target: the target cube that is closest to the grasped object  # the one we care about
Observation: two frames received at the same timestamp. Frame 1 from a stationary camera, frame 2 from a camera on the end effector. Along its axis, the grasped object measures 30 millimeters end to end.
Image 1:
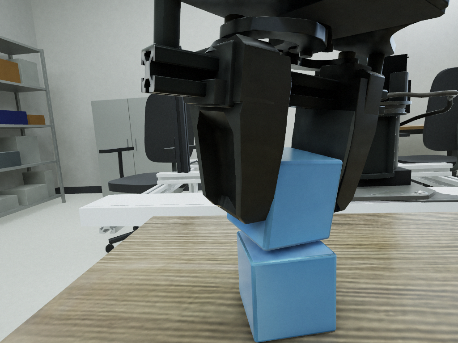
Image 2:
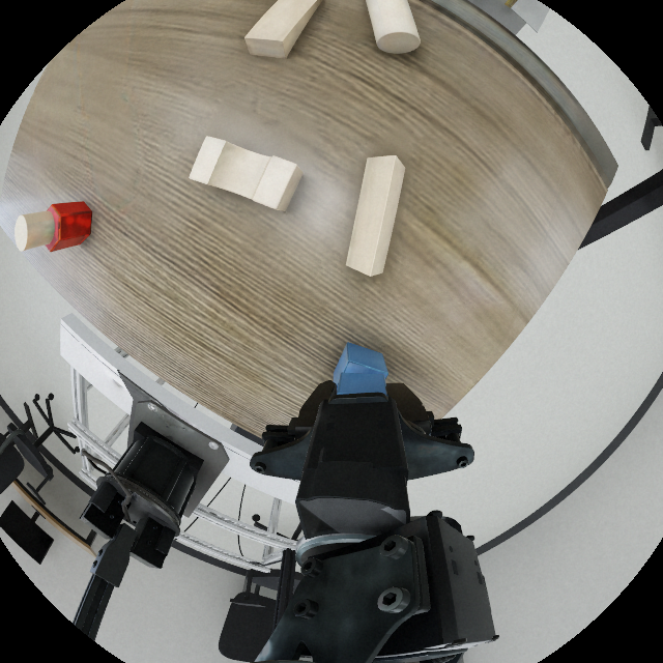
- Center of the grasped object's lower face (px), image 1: (275, 228)
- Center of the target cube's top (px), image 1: (281, 240)
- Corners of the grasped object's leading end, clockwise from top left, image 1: (225, 218), (282, 211), (330, 239), (264, 253)
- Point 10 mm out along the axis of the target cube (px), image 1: (280, 215)
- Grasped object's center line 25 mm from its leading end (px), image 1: (283, 165)
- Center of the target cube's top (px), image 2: (360, 384)
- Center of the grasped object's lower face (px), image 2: (361, 391)
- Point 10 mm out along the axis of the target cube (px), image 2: (361, 393)
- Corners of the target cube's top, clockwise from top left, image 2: (348, 360), (389, 373), (371, 406), (331, 395)
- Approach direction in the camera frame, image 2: [0.02, -0.39, 0.92]
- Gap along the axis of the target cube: 4.1 mm
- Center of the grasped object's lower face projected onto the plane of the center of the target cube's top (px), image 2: (360, 388)
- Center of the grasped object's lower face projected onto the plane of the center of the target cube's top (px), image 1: (275, 238)

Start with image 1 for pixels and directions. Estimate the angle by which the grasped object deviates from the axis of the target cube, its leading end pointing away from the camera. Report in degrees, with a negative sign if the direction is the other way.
+3

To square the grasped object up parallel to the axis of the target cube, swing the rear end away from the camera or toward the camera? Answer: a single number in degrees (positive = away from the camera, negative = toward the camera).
+3

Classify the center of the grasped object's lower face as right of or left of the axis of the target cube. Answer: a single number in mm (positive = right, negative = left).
-2.1

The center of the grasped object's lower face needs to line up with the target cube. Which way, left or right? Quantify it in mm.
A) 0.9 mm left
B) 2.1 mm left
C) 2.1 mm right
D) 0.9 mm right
C

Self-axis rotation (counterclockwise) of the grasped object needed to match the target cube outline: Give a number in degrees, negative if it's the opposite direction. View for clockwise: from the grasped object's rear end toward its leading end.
-20

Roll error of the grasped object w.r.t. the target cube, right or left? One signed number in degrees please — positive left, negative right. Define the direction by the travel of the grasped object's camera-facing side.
-20

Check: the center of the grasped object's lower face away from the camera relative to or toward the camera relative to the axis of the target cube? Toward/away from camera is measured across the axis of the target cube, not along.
Away

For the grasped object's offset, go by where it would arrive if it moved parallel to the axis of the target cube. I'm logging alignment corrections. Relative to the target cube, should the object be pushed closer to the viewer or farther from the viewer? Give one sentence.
It should be pushed closer to the viewer.
